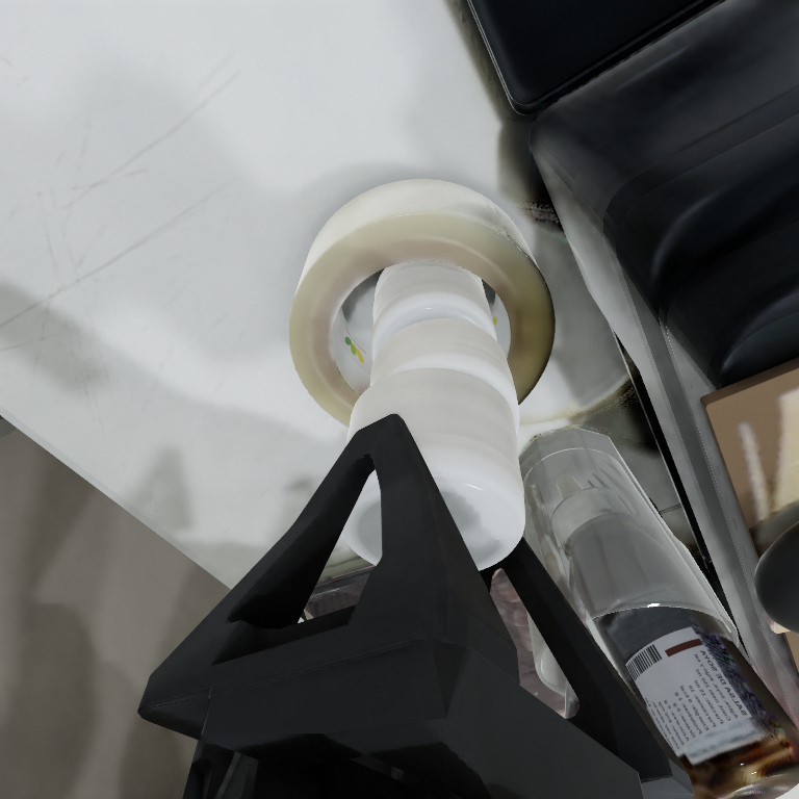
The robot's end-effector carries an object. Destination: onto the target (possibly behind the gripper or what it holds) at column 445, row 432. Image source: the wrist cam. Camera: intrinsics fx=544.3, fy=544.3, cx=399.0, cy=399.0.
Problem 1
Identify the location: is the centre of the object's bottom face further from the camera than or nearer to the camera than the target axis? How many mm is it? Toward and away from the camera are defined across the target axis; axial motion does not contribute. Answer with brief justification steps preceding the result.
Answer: Leading end at [431, 430], target at [445, 432]
Gap along the axis ≈ 6.2 mm
Pushed straight on, it lands at [430, 418]
Its miss has a component of 15.5 px nearer to the camera
Scale that way ≈ 2.25 px/mm
Offset = 15.5 / 2.25 = 6.9 mm
=> 6.9 mm nearer
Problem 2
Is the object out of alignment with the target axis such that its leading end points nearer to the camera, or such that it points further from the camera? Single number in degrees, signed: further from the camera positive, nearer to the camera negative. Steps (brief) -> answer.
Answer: If it were straight, the object would be seen about 40° from end-on
It's seen about 47° from end-on
Its tail end leans 47 - 40 = 7° further from the camera, so its leading end points nearer to the camera
=> -7
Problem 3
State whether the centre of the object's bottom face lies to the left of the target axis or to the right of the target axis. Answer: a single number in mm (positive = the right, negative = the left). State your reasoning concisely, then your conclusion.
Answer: Leading end at [431, 430], target at [445, 432]
Gap along the axis ≈ 6.2 mm
Pushed straight on, it lands at [430, 418]
Its miss has a component of 12.9 px to the left
Scale that way ≈ 2.95 px/mm
Offset = 12.9 / 2.95 = 4.4 mm
=> -4.4
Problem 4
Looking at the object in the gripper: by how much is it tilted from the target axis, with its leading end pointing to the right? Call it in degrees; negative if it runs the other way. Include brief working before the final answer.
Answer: Leading end at [431, 430]
10 mm back along its center line: [431, 453]
If it were straight, that would be at [433, 450]
The difference has a component of 2.3 px to the left
At about 3.19 px/mm, that's 2.3 / 3.19 = 0.7 mm
Its tail end leans asin(0.7 / 10) = 4° that way, so its leading end points to the right
=> +4
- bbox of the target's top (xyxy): [372, 373, 517, 483]
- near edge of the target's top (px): [440, 372]
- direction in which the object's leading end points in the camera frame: [0.06, -0.69, 0.72]
